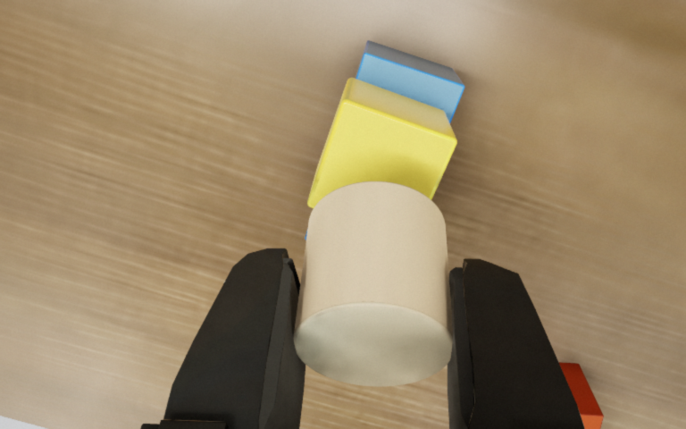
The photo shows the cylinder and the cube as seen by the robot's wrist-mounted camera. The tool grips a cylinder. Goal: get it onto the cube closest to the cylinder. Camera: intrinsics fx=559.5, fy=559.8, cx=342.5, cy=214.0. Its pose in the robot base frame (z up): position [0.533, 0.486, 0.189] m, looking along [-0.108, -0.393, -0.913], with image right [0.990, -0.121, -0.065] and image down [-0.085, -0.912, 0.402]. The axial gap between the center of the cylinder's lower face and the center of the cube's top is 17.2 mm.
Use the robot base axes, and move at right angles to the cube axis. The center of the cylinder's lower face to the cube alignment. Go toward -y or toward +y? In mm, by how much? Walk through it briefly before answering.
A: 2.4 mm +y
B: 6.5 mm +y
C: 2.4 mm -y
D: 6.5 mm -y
Move to the right ≈ 0.5 mm, along [0.99, -0.12, 0.00]
Move further from the camera ≈ -6.6 mm, along [-0.12, -0.99, 0.00]
y: 0.5 × -0.12 + -6.6 × -0.99 = 6.5 mm
=> B

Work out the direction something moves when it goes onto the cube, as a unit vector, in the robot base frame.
[0.00, 0.00, -1.00]

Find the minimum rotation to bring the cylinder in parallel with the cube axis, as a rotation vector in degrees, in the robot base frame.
[-23, 3, 0]

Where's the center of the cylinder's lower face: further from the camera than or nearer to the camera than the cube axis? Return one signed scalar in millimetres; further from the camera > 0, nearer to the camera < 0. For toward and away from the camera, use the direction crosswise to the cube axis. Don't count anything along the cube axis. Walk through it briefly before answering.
Leading end at (376, 229), cube at (379, 174)
Gap along the axis ≈ 17.2 mm
Pushed straight on, it lands at (377, 199)
Its miss has a component of 25.1 px further from the camera
Scale that way ≈ 3.79 px/mm
Offset = 25.1 / 3.79 = 6.6 mm
=> 6.6

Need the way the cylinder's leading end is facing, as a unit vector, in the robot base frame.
[0.06, 0.39, -0.92]

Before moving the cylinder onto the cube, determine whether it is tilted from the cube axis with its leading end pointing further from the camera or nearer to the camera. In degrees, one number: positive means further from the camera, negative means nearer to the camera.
-23
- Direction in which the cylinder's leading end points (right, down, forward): [0.07, -0.73, 0.68]
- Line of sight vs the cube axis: 20°
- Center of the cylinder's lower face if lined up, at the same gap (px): (379, 201)
